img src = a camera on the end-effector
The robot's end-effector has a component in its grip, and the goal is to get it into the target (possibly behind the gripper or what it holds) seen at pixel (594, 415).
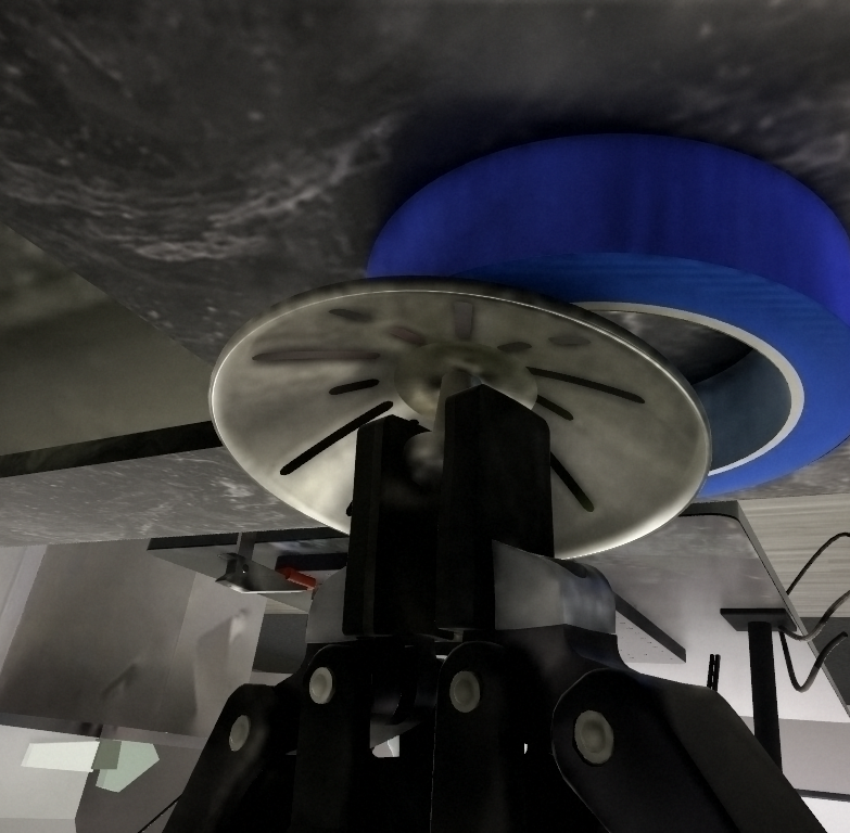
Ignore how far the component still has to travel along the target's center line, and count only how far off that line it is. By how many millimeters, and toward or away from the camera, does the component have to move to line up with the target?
20 mm away from the camera.
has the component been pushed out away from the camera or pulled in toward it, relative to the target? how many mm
pulled in toward the camera, 20 mm
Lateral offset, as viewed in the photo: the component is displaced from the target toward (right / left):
Left
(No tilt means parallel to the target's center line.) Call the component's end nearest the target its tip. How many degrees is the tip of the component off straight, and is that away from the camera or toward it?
8°, away from the camera
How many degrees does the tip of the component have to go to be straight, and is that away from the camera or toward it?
8°, toward the camera
